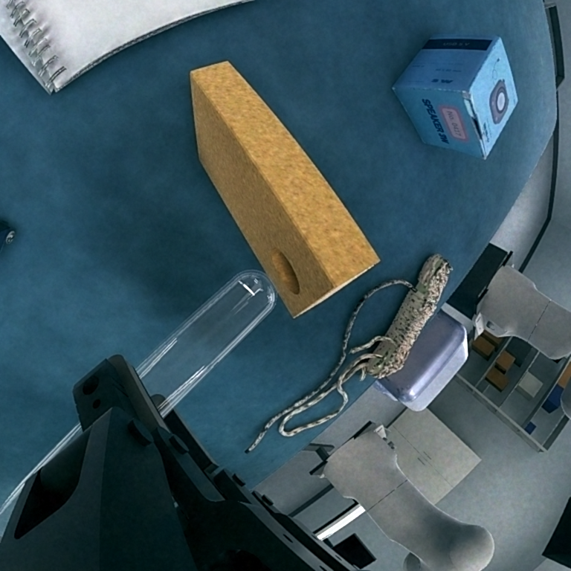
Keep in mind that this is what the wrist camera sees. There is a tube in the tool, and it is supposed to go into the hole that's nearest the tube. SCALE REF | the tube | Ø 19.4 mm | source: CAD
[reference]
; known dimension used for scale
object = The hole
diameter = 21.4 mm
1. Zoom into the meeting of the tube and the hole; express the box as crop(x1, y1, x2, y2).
crop(140, 220, 380, 460)
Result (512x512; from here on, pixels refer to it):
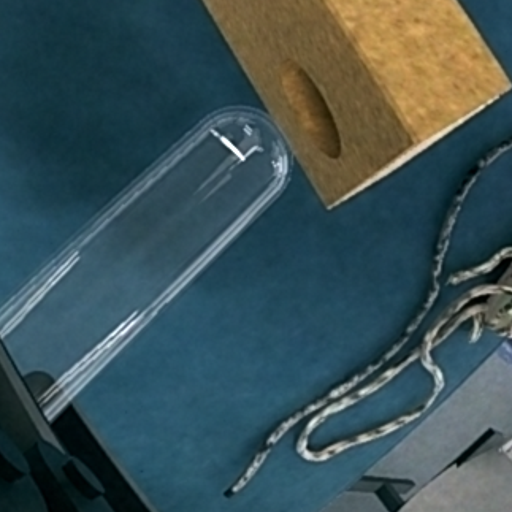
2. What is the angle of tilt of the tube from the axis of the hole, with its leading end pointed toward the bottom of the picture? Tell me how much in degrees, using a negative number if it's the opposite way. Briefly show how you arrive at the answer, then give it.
Leading end at [274, 126]
50 mm back along its center line: [73, 315]
If it were straight, that would be at [38, 257]
The difference has a component of 65.1 px toward the bottom of the picture
At about 5.85 px/mm, that's 65.1 / 5.85 = 11.1 mm
Its tail end leans asin(11.1 / 50) = 13° that way, so its leading end points toward the top of the picture
Answer: -13
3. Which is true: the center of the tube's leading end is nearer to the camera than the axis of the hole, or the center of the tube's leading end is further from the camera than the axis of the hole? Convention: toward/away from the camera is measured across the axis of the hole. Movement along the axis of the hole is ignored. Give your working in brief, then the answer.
Leading end at [274, 126], hole at [309, 108]
Gap along the axis ≈ 7.1 mm
Pushed straight in, it lands at [306, 109]
Its miss has a component of 2.7 px further from the camera
Scale that way ≈ 1.5 px/mm
Offset = 2.7 / 1.5 = 1.8 mm
Answer: further
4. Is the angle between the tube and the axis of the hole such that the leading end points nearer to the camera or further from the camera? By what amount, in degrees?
further, 14°
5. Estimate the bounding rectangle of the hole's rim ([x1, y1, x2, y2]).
[279, 57, 341, 159]
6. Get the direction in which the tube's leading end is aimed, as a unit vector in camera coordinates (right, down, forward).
[0.63, -0.62, 0.47]
